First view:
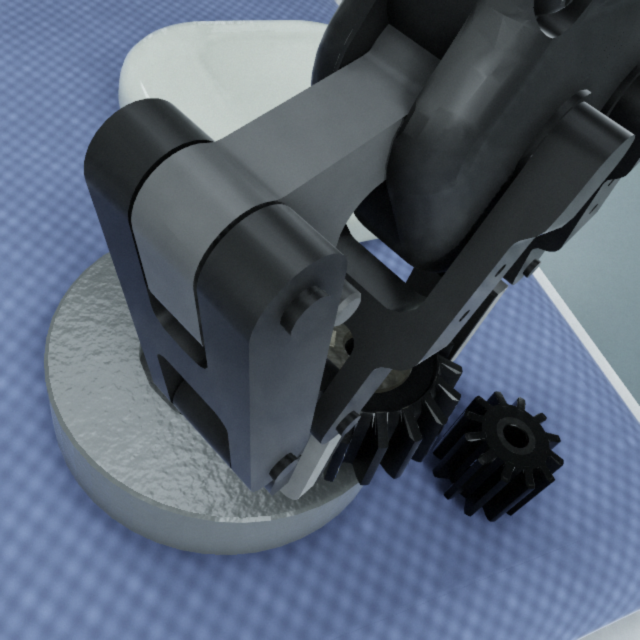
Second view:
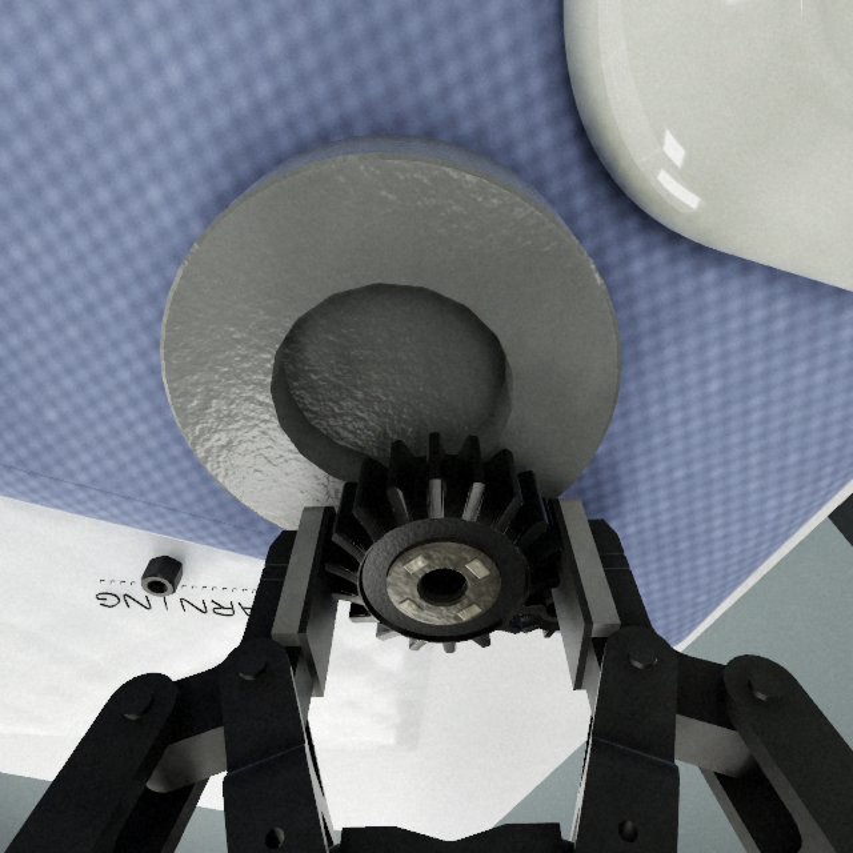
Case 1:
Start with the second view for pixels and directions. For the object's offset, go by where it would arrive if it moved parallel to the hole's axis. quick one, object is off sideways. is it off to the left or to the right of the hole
to the right
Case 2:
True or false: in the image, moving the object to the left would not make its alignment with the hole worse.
True
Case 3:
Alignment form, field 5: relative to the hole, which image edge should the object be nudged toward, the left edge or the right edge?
Left edge
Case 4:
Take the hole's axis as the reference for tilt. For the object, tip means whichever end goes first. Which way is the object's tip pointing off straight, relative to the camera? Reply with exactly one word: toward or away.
away
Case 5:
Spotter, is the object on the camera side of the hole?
No
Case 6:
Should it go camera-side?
Yes.
